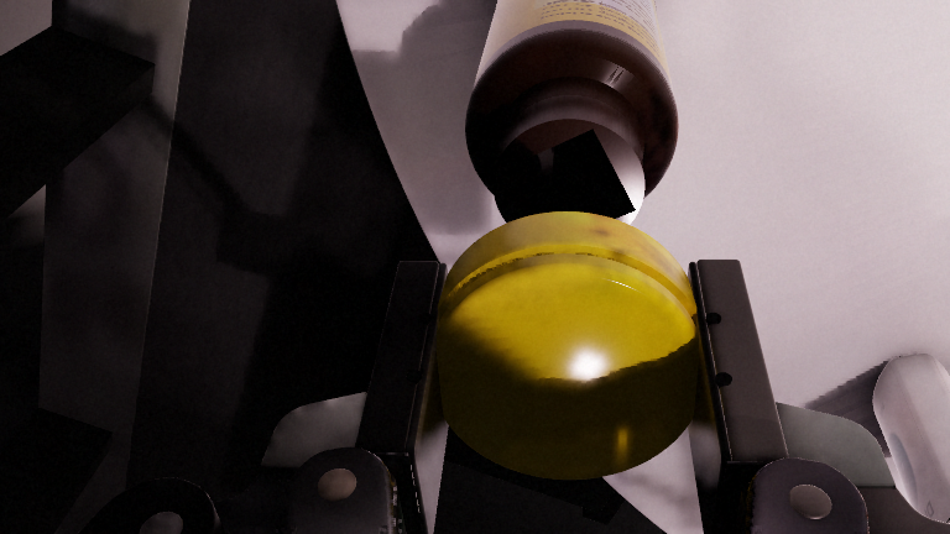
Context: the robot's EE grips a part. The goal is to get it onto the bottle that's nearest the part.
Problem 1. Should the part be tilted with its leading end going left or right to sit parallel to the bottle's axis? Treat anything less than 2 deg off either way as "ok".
ok
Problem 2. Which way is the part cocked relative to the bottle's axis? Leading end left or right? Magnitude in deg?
1.0 deg left
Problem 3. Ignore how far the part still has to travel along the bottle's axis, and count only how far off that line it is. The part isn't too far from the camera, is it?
No, it isn't.
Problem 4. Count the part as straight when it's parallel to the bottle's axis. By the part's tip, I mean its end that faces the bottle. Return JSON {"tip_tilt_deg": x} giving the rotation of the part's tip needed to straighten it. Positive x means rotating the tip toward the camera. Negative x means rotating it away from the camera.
{"tip_tilt_deg": 2.4}
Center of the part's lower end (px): (565, 325)
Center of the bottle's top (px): (568, 188)
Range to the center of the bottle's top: 17.8 cm
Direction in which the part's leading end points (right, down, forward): [0.09, -0.53, 0.84]
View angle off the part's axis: 36.0 deg
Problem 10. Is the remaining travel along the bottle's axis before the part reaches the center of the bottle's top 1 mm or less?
No
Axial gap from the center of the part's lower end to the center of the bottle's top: 52 mm
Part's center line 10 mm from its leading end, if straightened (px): (563, 368)
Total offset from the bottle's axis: 5 mm
